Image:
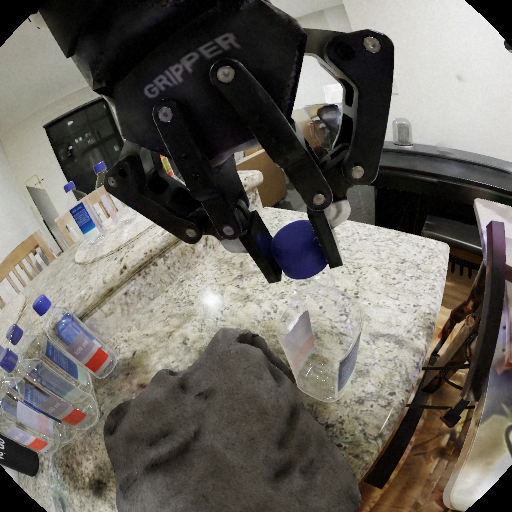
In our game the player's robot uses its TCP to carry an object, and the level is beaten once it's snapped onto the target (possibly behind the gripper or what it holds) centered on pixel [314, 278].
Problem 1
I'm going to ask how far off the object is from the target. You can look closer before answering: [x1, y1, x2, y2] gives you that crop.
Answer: [230, 210, 350, 330]
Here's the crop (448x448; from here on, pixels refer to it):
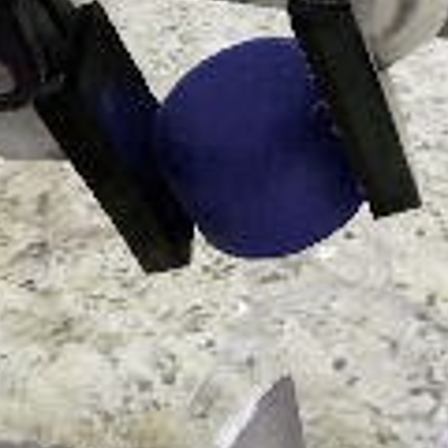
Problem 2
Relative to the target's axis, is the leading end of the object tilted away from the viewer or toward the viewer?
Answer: away
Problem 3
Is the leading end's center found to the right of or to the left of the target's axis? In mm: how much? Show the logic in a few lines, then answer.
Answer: Leading end at (284, 183), target at (316, 254)
Gap along the axis ≈ 13.9 mm
Pushed straight on, it lands at (294, 245)
Its miss has a component of 20.4 px to the left
Scale that way ≈ 5.91 px/mm
Offset = 20.4 / 5.91 = 3.5 mm
Final answer: left, 3.5 mm
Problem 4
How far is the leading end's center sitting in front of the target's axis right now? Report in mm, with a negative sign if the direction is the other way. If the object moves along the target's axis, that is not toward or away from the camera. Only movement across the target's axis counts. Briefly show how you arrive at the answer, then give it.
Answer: Leading end at (284, 183), target at (316, 254)
Gap along the axis ≈ 13.9 mm
Pushed straight on, it lands at (294, 245)
Its miss has a component of 12.1 px away from the viewer
Scale that way ≈ 4.12 px/mm
Offset = 12.1 / 4.12 = 2.9 mm
Final answer: -2.9
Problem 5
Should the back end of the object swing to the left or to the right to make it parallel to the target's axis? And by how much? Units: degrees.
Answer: right, 13 deg
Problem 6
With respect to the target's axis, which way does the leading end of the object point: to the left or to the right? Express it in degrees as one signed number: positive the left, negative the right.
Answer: -13
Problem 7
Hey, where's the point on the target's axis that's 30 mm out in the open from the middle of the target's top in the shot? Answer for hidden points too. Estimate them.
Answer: (294, 107)
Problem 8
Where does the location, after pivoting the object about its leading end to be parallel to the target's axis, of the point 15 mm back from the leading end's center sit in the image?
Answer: (270, 106)
